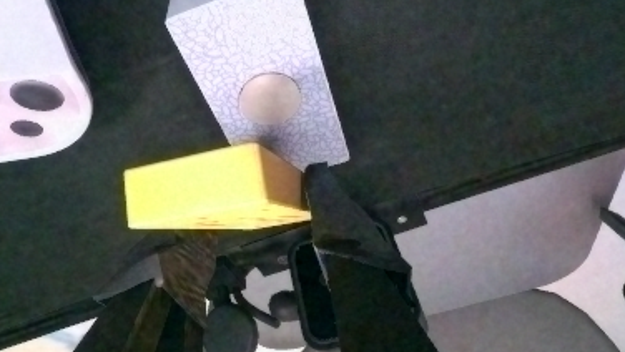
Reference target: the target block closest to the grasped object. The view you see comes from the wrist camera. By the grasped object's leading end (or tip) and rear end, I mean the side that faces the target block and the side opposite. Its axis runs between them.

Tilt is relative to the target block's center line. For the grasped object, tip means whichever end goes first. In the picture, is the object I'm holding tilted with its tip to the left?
Yes
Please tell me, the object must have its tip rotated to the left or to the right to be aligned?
To the right.
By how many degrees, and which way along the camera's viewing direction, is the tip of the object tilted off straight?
36° toward the camera
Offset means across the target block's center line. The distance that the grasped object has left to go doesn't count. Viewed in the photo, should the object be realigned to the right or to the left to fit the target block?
Right
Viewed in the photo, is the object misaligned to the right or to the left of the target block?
Left
